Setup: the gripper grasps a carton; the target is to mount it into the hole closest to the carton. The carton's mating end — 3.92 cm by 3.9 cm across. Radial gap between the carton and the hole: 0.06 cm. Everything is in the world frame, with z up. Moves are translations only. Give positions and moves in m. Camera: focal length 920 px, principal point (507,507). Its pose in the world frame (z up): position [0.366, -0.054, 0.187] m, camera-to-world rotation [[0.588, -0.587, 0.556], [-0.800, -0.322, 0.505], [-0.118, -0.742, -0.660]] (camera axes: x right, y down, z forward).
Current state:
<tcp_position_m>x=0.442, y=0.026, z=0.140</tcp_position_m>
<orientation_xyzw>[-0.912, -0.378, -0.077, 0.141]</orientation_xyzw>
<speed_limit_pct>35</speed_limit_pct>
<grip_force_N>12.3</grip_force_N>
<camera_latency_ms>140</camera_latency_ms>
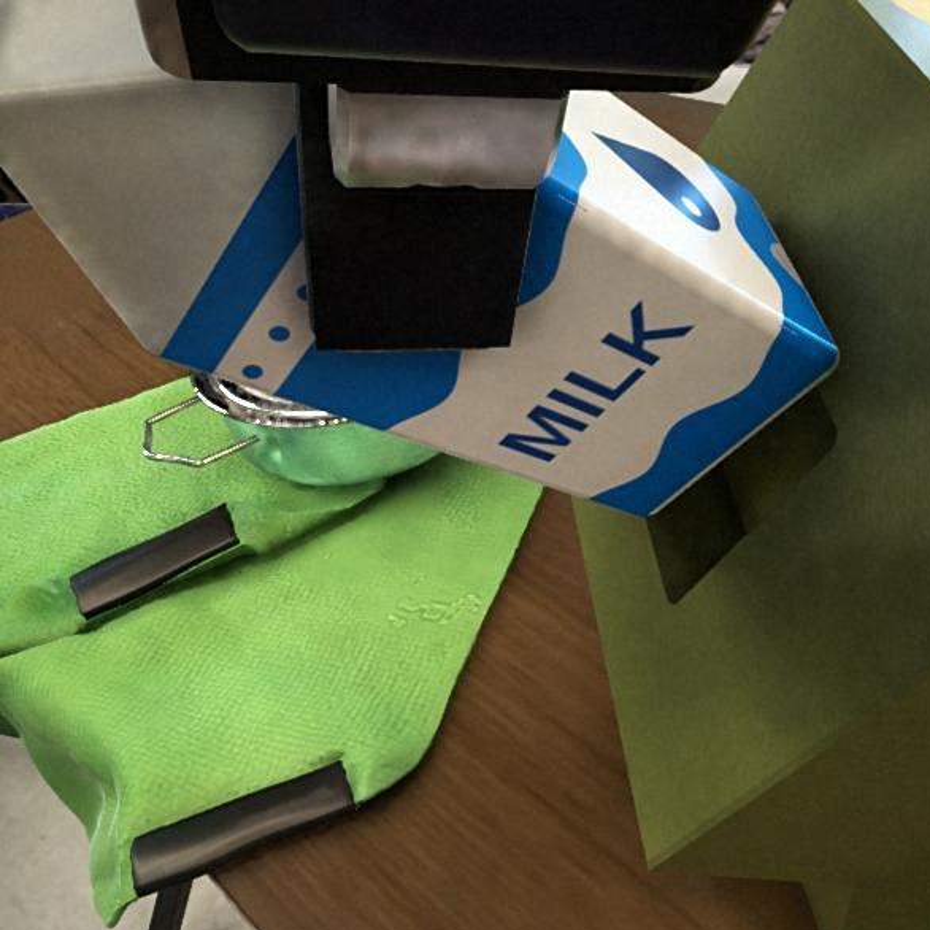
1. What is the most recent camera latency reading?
140 ms

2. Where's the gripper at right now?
x=0.442, y=0.026, z=0.140

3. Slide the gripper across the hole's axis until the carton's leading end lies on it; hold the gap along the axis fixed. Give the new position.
x=0.434, y=0.025, z=0.132
